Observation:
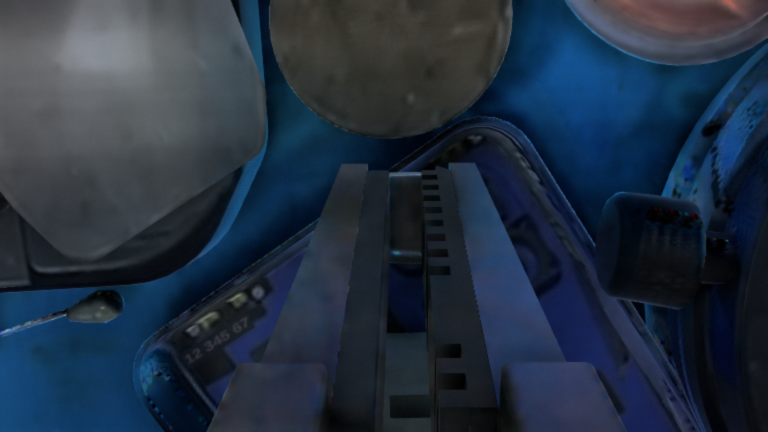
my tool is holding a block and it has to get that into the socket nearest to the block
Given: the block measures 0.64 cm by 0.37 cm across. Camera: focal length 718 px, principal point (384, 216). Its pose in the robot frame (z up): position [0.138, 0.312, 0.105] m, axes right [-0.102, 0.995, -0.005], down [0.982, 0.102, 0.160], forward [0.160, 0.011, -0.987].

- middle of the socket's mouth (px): (426, 405)
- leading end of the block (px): (408, 262)
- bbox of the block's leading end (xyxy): [384, 258, 433, 265]
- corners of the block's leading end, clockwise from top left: (384, 259), (428, 258), (433, 264), (388, 265)
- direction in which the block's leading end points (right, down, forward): [0.00, 0.99, 0.17]
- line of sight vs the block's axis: 76°
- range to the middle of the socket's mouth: 10.4 cm
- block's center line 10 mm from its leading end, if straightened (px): (406, 191)
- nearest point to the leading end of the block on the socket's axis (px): (423, 267)
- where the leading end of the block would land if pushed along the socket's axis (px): (412, 395)
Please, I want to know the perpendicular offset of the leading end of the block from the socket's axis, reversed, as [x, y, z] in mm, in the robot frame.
[-0.2, 1.9, 3.8]
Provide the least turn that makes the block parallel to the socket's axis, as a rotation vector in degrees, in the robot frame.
[0, -1, 2]
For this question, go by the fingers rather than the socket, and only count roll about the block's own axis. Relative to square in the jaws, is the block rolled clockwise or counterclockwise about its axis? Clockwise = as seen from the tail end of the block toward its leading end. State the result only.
counterclockwise
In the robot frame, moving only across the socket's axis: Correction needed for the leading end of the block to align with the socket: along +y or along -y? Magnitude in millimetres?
+y, 2 mm
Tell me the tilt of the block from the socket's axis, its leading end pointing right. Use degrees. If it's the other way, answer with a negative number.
-2
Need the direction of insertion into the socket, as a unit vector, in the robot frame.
[0.99, 0.13, 0.00]
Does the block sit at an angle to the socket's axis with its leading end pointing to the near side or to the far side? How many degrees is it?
far side, 1°
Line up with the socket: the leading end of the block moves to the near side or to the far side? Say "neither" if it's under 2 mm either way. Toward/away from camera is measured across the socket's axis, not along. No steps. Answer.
near side
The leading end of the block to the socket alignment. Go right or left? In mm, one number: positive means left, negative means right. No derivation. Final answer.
-2
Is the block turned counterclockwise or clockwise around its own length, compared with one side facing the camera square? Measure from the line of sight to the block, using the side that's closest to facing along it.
counterclockwise
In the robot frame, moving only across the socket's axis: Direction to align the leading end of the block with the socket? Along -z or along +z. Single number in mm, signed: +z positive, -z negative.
4
